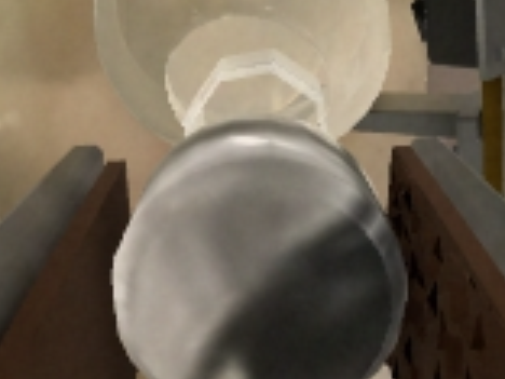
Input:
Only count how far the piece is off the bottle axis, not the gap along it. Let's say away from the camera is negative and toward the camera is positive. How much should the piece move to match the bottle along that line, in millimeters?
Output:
+3.4 mm
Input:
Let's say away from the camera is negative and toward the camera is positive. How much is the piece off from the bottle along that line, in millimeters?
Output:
-3.4 mm
